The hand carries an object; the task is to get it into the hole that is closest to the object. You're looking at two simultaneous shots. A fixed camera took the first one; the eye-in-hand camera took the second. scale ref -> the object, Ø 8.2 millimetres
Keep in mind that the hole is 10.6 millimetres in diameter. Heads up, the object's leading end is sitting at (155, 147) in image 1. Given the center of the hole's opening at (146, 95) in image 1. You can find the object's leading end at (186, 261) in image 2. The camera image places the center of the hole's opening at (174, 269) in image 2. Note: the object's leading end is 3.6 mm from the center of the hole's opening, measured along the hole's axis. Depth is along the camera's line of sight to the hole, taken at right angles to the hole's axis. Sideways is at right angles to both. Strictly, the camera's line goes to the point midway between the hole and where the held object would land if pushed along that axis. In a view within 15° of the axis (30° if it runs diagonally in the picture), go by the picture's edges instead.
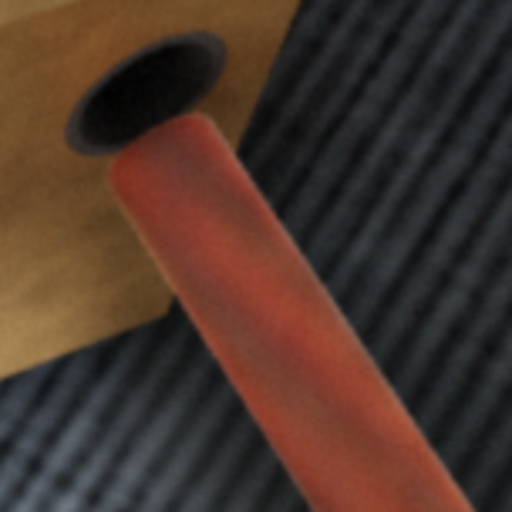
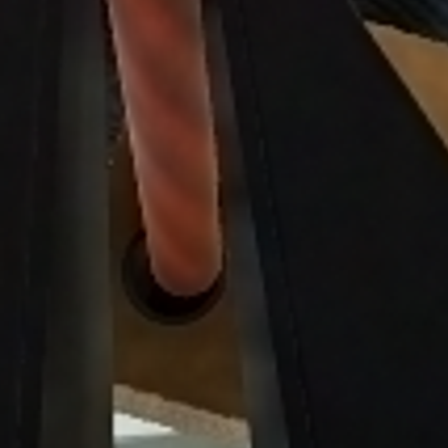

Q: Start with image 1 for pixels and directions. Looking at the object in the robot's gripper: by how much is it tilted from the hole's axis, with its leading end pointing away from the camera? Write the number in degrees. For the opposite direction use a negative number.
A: -7

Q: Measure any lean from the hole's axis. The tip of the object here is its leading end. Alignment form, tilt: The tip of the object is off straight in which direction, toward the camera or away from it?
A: The tip is off straight by 7° toward the camera.
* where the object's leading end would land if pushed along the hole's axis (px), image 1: (127, 107)
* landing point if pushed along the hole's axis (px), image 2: (187, 266)
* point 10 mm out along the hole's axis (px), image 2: (171, 256)
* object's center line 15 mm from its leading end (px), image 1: (278, 336)
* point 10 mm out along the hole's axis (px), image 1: (225, 208)
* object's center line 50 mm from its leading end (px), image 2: (170, 115)
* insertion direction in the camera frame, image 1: [-0.42, -0.72, 0.56]
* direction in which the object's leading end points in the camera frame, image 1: [-0.44, -0.78, 0.45]

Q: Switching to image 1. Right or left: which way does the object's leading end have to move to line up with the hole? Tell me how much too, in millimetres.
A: right, 2 mm

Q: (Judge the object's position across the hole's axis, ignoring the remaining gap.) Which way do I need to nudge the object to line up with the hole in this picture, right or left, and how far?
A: Right, 2 mm
